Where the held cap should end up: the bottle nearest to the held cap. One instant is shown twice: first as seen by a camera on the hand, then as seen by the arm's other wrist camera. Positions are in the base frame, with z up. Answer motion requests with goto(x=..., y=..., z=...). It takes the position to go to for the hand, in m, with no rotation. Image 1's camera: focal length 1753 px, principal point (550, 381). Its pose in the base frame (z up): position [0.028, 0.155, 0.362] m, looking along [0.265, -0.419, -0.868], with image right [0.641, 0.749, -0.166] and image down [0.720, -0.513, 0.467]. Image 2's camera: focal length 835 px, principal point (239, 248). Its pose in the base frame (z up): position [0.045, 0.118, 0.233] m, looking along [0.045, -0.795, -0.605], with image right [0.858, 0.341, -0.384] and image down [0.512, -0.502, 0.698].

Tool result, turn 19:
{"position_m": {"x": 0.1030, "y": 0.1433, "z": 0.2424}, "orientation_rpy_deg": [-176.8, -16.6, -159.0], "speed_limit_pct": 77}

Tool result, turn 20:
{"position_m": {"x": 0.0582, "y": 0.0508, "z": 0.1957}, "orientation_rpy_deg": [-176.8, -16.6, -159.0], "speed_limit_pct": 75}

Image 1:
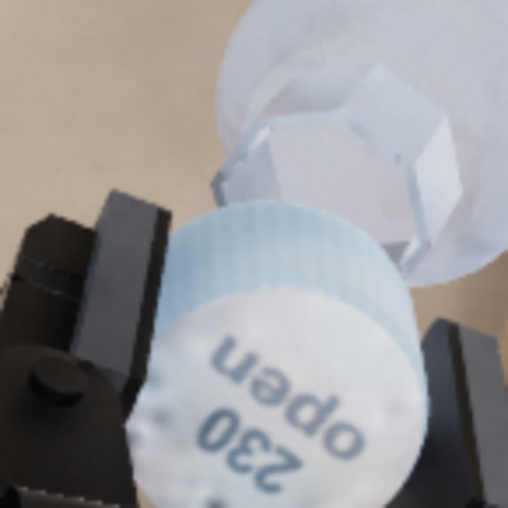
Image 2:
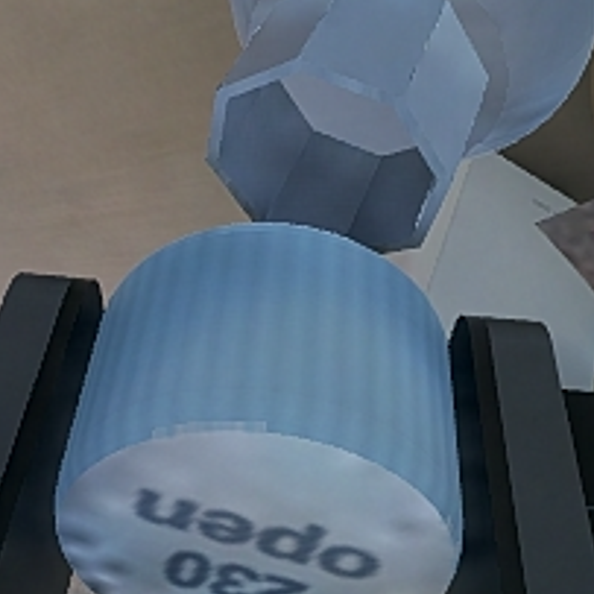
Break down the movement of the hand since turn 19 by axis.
{"x": -0.0448, "y": -0.0925, "z": -0.0467}
